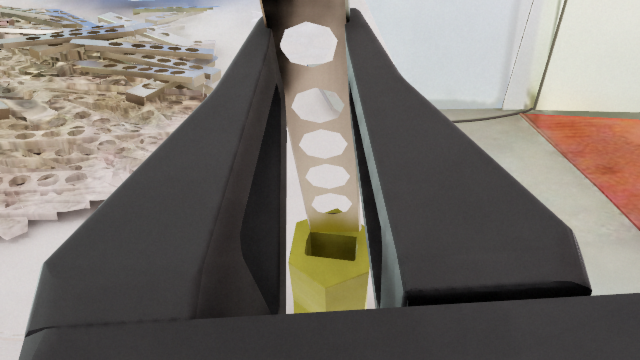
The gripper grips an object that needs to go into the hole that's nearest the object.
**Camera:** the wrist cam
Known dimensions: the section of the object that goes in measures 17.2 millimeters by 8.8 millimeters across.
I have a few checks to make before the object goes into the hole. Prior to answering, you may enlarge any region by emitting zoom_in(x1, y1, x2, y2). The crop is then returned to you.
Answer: zoom_in(210, 110, 430, 330)
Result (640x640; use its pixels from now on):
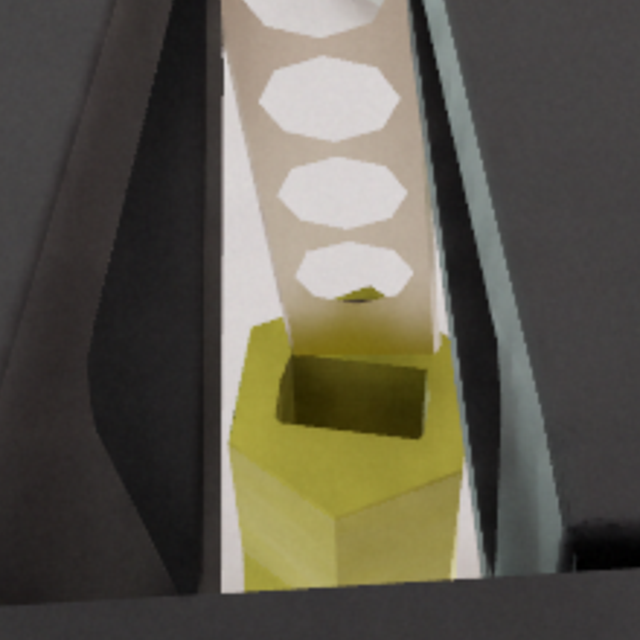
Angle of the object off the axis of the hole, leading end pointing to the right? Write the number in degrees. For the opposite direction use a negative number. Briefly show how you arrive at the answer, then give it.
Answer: Leading end at (365, 328)
50 mm back along its center line: (330, 46)
If it were straight, that would be at (369, 42)
The difference has a component of 39.2 px to the left
At about 11.11 px/mm, that's 39.2 / 11.11 = 3.5 mm
Its tail end leans asin(3.5 / 50) = 4° that way, so its leading end points to the right
So: +4
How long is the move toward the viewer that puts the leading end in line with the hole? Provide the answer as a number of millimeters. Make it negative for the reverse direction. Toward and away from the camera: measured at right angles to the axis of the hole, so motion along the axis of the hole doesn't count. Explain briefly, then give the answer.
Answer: Leading end at (365, 328), hole at (353, 395)
Gap along the axis ≈ 9.7 mm
Pushed straight in, it lands at (365, 370)
Its miss has a component of 25.5 px away from the viewer
Scale that way ≈ 7.35 px/mm
Offset = 25.5 / 7.35 = 3.5 mm
So: +3.5
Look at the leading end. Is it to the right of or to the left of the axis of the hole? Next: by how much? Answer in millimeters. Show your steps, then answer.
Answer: Leading end at (365, 328), hole at (353, 395)
Gap along the axis ≈ 9.7 mm
Pushed straight in, it lands at (365, 370)
Its miss has a component of 11.5 px to the right
Scale that way ≈ 8.35 px/mm
Offset = 11.5 / 8.35 = 1.4 mm
So: 1.4 mm right
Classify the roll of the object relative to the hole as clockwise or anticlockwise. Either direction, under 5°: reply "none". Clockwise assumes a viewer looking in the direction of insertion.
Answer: Anticlockwise
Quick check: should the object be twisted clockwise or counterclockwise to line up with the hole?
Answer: clockwise
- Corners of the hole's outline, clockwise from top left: (285, 352), (432, 369), (424, 440), (272, 422)
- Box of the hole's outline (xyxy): [272, 352, 432, 440]
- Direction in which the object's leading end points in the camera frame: [0.09, 0.57, 0.82]
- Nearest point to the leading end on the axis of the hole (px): (353, 354)
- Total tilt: 4°
